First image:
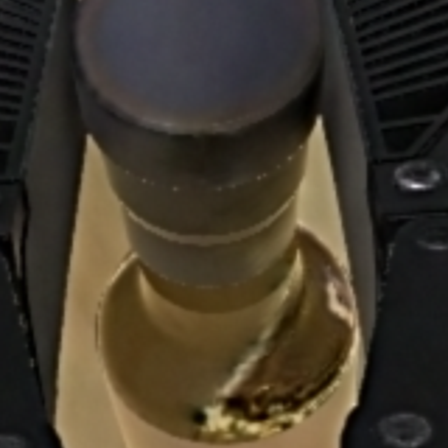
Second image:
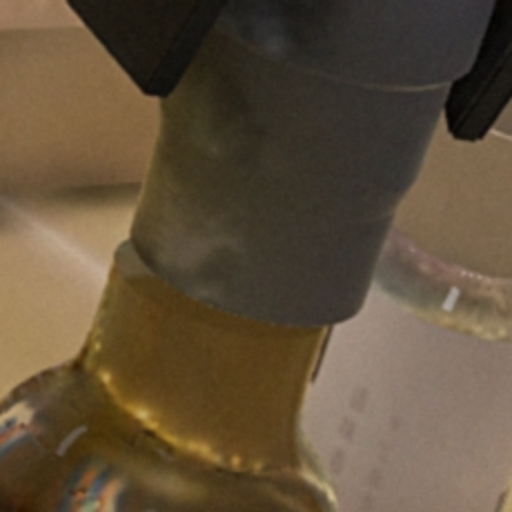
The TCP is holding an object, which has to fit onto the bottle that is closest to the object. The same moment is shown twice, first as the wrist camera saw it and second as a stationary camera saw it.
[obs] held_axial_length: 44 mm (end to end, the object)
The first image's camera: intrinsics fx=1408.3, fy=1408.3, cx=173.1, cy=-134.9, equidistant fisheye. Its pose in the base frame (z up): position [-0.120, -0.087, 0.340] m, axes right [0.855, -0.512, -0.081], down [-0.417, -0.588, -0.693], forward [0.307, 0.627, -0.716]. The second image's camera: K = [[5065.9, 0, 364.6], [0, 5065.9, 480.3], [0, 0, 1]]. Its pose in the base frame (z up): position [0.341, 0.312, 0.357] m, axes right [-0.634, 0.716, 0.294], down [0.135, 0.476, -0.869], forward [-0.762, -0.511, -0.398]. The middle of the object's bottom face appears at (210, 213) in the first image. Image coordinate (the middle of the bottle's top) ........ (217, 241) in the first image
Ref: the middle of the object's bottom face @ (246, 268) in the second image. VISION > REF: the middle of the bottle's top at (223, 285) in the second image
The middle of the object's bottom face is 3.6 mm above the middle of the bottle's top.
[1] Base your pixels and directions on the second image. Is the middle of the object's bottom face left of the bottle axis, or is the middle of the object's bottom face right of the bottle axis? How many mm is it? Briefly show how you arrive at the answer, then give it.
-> Leading end at (246, 268), bottle at (223, 285)
Gap along the axis ≈ 3.6 mm
Pushed straight on, it lands at (237, 298)
Its miss has a component of 17.3 px right
Scale that way ≈ 9.16 px/mm
Offset = 17.3 / 9.16 = 1.9 mm
Final answer: right, 1.9 mm
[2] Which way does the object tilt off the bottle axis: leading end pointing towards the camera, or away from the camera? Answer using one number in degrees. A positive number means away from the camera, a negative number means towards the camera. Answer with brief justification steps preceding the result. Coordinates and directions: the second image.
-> If it were straight, the object would be seen about 68° from end-on
It's seen about 67° from end-on
Its top leans 68 - 67 = 1° towards the camera, so its leading end points away from the camera
Final answer: 1
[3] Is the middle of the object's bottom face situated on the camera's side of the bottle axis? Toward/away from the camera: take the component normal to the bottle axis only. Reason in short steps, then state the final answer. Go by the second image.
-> The second image: leading end at (246, 268), bottle at (223, 285)
The first image: leading end at (210, 213), bottle at (217, 241)
Let g be the gap along the axis, d the offset away from the second image's camera, and s the offset to the right in the second image
s ≈ 1.9 mm
In the second image it looks 2.5 mm out along the axis: 0.93 g + 0.37 d = 2.5
In the first image it looks 4.4 mm out along the axis: 0.48 g - 0.77 d + 0.41 s = 4.4
Solving: g = 3.7 mm, d = -2.4 mm
Final answer: yes
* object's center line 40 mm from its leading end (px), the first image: (195, 51)
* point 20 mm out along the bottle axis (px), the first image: (209, 173)
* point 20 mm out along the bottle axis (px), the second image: (275, 121)
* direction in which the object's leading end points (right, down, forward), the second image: [-0.29, 0.86, 0.43]
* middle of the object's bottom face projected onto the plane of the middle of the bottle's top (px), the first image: (211, 224)
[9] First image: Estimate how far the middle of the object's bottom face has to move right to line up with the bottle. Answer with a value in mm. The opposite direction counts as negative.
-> 0.5
